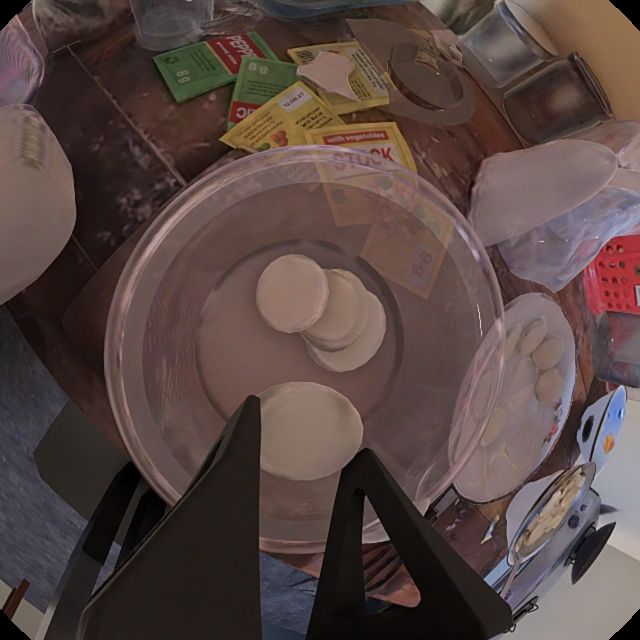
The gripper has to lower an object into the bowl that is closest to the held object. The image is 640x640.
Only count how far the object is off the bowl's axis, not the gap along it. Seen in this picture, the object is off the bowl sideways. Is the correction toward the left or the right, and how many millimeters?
Toward the right, 19.1 mm
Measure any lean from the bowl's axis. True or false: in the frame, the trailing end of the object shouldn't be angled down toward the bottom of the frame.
True
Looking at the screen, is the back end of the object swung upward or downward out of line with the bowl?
downward
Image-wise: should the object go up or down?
Up
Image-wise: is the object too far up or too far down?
Too far down
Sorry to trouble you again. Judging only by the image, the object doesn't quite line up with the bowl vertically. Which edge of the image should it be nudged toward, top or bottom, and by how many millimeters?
Top, 18.2 mm
